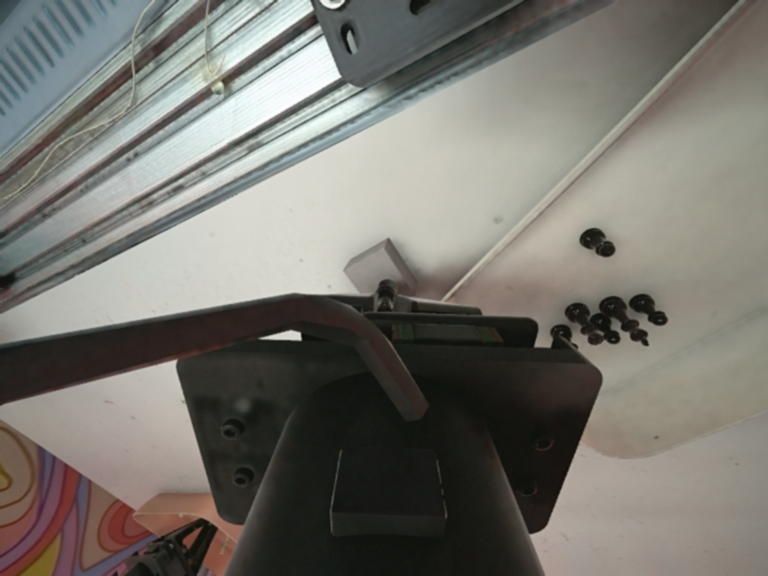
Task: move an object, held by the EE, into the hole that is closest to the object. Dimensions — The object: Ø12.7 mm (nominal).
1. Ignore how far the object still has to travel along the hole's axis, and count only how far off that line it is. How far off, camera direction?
2.0 mm too close to the camera.

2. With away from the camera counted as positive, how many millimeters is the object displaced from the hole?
-2.0 mm

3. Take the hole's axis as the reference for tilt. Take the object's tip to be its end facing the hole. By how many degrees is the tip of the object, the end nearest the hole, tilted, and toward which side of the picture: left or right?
7.6° to the left
